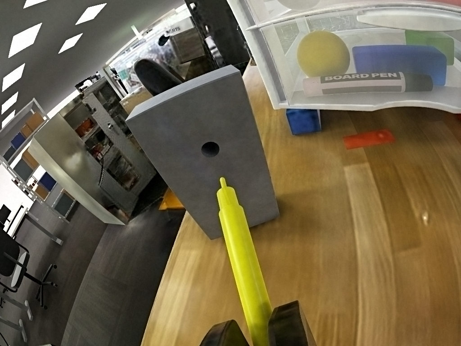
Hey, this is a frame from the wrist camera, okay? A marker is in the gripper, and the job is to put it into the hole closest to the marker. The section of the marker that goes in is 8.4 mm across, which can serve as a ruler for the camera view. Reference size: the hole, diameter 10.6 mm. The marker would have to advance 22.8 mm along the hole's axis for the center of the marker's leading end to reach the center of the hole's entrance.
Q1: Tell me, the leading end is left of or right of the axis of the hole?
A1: right
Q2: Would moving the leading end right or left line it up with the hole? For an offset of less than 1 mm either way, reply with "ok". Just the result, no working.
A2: left
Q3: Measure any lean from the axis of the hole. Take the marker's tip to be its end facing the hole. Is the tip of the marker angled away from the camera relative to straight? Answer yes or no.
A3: no
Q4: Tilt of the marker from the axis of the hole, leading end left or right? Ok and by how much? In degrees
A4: 1 deg left
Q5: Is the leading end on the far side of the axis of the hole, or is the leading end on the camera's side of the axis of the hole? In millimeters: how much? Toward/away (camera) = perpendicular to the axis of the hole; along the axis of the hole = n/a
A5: 3.2 mm to the far side
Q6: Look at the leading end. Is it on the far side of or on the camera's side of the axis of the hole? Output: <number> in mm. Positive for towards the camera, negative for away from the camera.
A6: -3.2
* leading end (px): (221,177)
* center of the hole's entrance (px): (210,149)
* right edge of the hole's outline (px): (219,147)
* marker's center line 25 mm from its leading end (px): (233,220)
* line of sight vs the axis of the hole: 32 deg
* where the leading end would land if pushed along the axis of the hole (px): (216,153)
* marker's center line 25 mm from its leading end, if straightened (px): (230,216)
